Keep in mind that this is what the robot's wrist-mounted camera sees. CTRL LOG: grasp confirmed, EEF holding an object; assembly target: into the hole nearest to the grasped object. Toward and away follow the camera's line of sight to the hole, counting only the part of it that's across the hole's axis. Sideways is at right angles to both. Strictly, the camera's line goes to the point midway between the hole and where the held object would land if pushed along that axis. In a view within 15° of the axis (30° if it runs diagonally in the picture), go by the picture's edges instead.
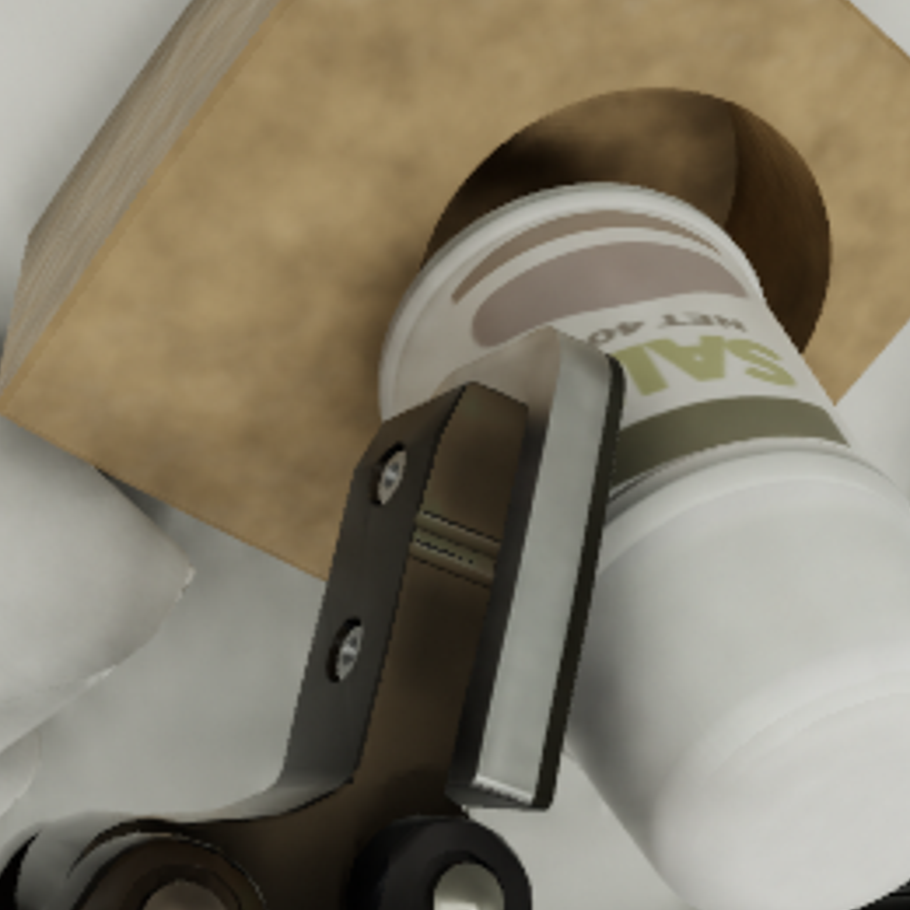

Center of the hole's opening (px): (632, 295)
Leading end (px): (576, 367)
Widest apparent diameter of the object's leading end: 399 px
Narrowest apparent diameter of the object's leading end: 331 px
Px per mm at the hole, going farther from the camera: 7.4
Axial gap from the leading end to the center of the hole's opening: 1.5 mm
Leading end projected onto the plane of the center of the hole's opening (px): (572, 361)
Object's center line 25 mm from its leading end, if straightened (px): (643, 494)
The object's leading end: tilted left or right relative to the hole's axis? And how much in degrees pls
1° left
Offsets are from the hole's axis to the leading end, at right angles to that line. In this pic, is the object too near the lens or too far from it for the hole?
Too far
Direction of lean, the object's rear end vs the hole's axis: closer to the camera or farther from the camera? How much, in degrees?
1° closer
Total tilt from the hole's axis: 2°
